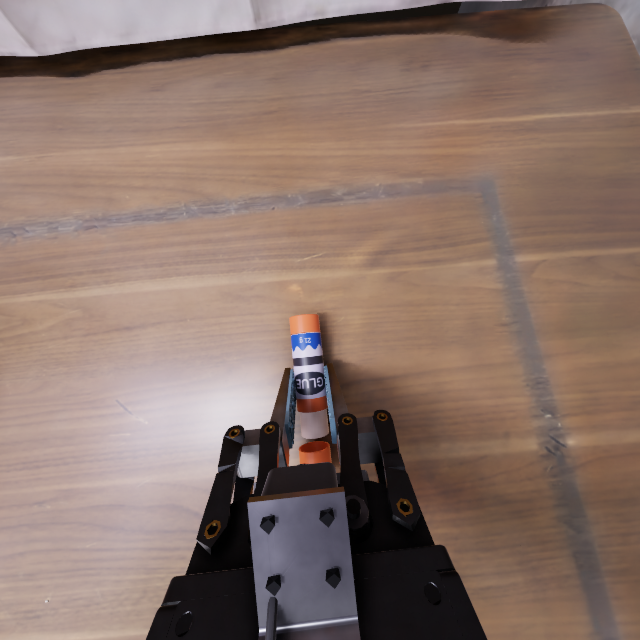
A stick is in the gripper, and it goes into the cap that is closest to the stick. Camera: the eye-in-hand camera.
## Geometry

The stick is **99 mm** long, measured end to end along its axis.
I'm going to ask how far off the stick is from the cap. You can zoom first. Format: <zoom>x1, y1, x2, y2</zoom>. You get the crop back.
<zoom>240, 350, 380, 490</zoom>
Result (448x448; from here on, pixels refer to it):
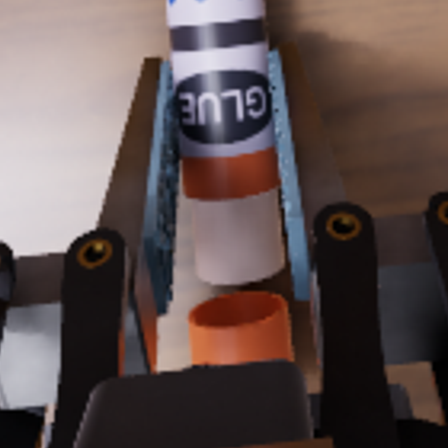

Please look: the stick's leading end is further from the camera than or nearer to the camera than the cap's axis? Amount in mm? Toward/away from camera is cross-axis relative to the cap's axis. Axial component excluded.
Can't tell exactly from this view: probably between 7 mm nearer and 4 mm further. I'd look again from closer, or from another side.

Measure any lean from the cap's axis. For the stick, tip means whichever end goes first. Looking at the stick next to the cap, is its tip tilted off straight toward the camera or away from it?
Its tip is tilted off away from the camera.

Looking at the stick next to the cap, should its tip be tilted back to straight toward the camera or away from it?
Its tip should be tilted back toward the camera.
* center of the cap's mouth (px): (237, 308)
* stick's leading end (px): (241, 267)
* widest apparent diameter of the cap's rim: 90 px
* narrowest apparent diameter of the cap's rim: 31 px
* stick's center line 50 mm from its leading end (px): (222, 71)
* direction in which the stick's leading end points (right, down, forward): [0.10, 0.99, -0.13]

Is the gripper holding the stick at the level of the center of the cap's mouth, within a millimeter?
no
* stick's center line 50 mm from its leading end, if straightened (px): (222, 70)
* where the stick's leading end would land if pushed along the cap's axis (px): (245, 310)
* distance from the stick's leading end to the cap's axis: 3 mm
